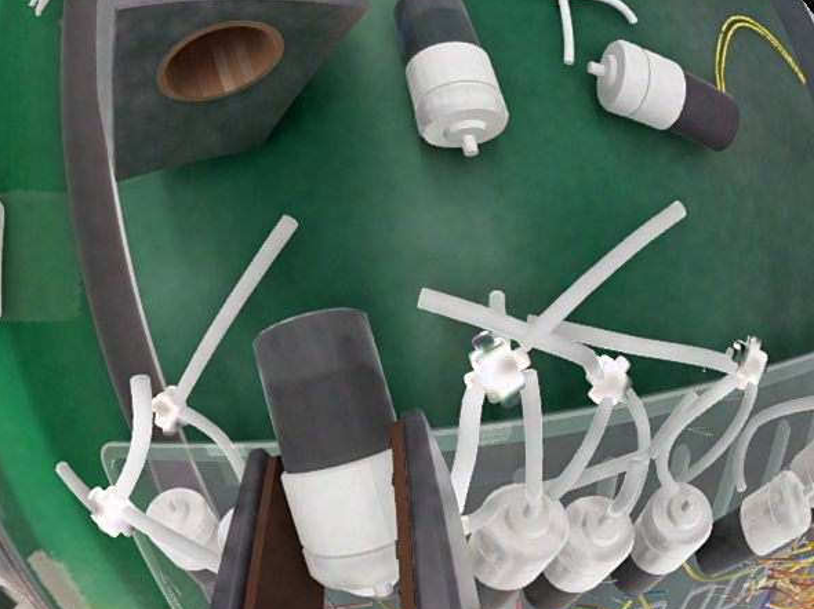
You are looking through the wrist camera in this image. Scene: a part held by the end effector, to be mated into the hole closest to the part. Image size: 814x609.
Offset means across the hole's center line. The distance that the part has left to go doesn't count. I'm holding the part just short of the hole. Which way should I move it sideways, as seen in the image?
Right.

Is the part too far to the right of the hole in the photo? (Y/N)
N

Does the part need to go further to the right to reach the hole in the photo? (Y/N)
Y

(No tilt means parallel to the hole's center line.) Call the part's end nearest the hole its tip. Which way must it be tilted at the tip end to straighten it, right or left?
left

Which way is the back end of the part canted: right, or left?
It's canted left.

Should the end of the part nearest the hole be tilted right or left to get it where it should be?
left

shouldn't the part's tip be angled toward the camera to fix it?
yes

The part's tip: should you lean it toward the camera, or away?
toward

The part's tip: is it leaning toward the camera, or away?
away

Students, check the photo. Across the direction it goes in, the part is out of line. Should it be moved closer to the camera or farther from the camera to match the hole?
Closer
